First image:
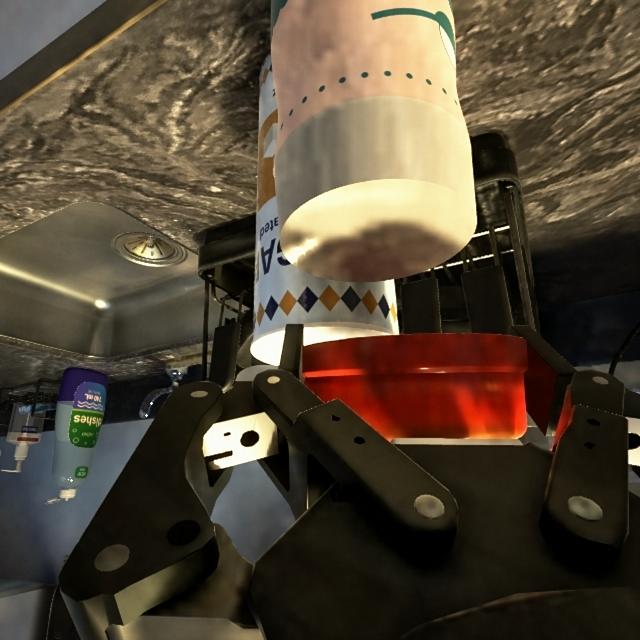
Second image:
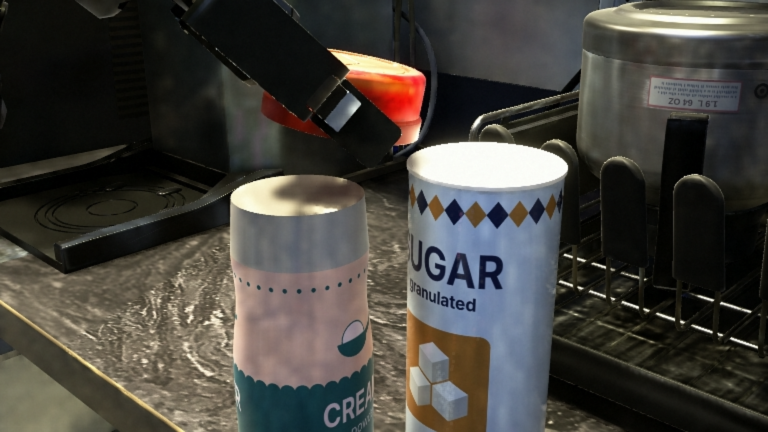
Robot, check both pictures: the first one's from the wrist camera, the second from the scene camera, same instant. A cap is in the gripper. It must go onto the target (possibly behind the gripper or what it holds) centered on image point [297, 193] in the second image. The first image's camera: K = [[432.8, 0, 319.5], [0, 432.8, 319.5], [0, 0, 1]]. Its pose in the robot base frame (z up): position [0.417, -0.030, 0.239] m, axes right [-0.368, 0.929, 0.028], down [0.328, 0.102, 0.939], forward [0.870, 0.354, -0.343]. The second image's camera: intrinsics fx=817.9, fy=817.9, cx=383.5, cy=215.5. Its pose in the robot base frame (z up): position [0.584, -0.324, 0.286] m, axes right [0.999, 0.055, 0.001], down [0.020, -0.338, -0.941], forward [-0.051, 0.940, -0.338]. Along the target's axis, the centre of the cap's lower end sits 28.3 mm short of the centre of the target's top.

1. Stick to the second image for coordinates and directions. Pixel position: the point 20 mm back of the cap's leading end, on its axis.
(346, 82)
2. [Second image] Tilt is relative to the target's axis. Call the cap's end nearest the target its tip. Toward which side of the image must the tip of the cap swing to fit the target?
Right
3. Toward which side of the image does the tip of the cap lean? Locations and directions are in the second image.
Left
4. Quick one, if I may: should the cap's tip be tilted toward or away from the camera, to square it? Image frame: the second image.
Away
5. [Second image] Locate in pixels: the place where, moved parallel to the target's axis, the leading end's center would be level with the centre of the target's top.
(340, 180)
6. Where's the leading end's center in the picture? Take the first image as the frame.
(407, 346)
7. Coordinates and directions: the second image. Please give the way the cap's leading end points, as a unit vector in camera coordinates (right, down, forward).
[-0.18, 0.94, 0.29]
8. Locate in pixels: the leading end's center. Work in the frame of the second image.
(339, 123)
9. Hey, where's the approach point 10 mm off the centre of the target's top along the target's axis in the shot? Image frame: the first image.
(378, 269)
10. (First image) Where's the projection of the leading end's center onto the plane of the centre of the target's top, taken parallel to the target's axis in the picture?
(400, 273)
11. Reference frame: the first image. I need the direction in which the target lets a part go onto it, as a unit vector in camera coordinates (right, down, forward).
[-0.03, -0.94, 0.34]
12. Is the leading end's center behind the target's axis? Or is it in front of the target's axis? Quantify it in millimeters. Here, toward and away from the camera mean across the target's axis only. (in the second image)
Behind, 17.5 mm
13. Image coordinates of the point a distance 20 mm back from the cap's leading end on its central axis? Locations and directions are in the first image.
(410, 403)
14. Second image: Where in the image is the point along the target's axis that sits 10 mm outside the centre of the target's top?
(297, 172)
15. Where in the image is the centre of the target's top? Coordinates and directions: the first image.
(376, 242)
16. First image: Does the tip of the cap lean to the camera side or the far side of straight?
It leans to the camera side, by 10.2°.
